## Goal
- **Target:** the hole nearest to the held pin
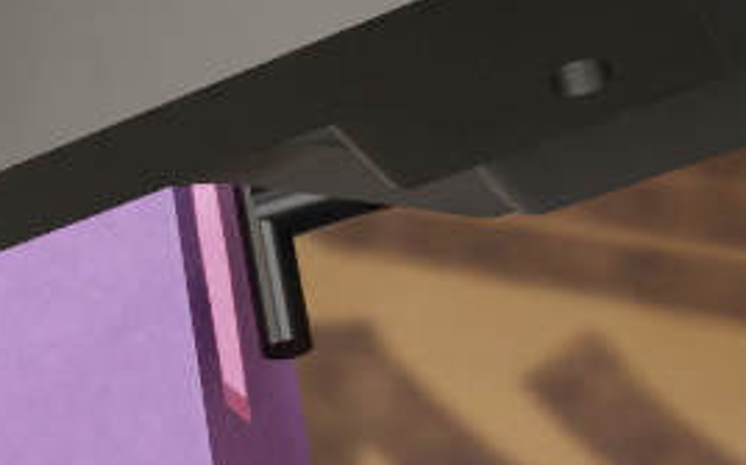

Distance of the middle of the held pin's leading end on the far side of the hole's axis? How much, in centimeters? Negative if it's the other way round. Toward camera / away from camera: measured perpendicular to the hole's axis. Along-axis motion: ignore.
-0.12
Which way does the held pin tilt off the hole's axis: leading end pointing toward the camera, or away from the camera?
toward
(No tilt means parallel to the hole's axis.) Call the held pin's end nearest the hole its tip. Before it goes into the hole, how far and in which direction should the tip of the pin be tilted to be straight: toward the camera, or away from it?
2° away from the camera
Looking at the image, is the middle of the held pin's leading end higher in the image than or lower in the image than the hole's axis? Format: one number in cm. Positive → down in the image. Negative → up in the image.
-0.18
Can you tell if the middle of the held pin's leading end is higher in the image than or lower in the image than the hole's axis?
higher
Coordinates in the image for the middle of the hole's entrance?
(213, 247)
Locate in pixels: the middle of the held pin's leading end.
(237, 220)
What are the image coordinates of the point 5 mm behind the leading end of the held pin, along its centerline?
(289, 205)
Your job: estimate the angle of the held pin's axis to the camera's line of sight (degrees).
78
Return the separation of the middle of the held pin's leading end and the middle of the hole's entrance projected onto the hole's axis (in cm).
0.32
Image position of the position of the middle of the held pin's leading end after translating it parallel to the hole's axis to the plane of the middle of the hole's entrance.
(204, 229)
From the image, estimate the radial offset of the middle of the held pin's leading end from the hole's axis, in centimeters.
0.22
